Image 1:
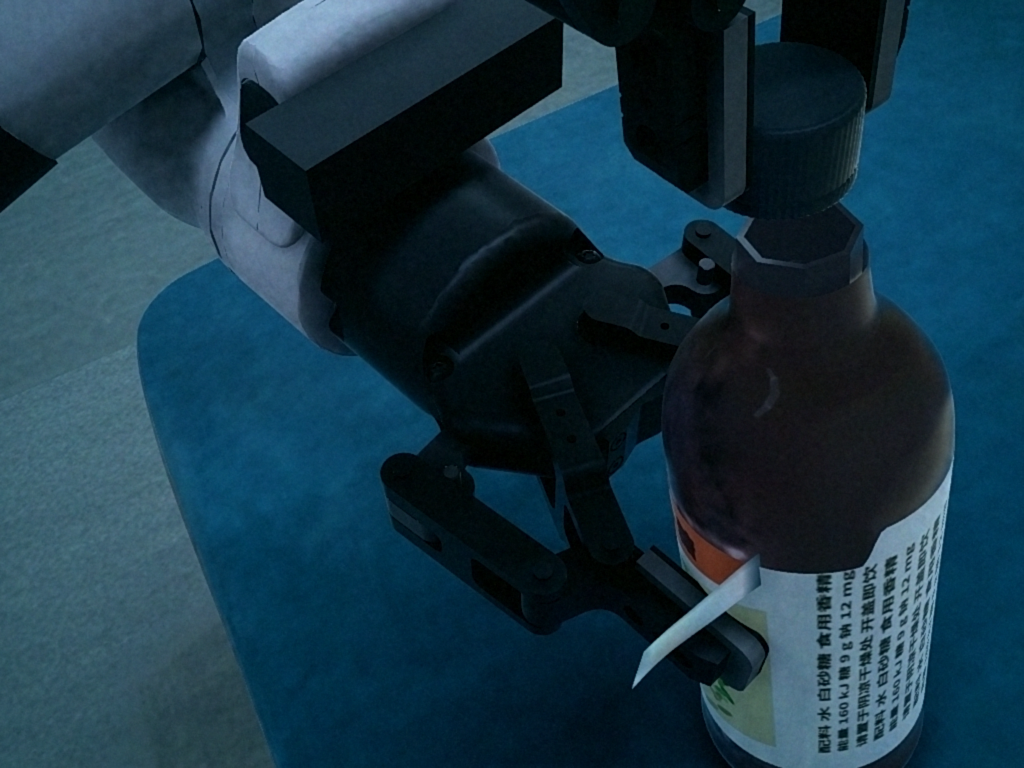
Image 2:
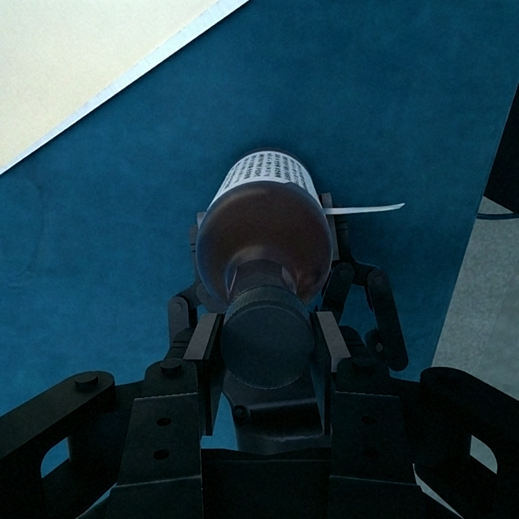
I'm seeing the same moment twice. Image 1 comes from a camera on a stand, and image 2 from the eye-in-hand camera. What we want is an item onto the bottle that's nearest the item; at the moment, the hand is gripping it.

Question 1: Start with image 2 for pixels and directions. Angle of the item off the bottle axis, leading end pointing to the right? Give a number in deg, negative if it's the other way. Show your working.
Leading end at [267, 324]
10 mm back along its center line: [267, 336]
If it were straight, that would be at [267, 339]
The difference has a component of 0.0 px to the right
At about 3.08 px/mm, that's 0.0 / 3.08 = 0.0 mm
Its rear end leans asin(0.0 / 10) = 0° that way
Answer: 0
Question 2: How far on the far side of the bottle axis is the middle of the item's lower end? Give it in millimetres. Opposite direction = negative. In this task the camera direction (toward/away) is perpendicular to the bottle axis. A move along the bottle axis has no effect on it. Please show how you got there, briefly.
Image 2: leading end at [267, 324], bottle at [260, 298]
Image 1: leading end at [775, 169], bottle at [798, 231]
Let g be the gap along the axis, d the offset away from image 2's camera, and s the offset to the right in image 2
s ≈ 2.8 mm
In image 2 it looks 8.9 mm out along the axis: 0.43 g + 0.9 d - 0.02 s = 8.9
In image 1 it looks 12.0 mm out along the axis: 0.81 g + 0.44 d - 0.39 s = 12.0
Solving: g = 14.5 mm, d = 3.0 mm
Answer: 3.0
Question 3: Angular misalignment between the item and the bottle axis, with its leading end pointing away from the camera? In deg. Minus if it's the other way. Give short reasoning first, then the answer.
If it were straight, the item would be seen about 29° from end-on
It's seen about 21° from end-on
Its rear end leans 29 - 21 = 8° nearer to the camera, so its leading end points further from the camera
Answer: 8
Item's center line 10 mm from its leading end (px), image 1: [778, 125]
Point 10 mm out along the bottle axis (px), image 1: [797, 189]
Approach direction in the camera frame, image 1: [0.20, 0.72, 0.67]
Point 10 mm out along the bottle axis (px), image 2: [260, 310]
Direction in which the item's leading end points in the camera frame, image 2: [0.02, -0.22, 0.97]
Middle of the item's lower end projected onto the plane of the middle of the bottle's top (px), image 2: [268, 306]
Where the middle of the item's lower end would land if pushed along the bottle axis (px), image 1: [777, 231]
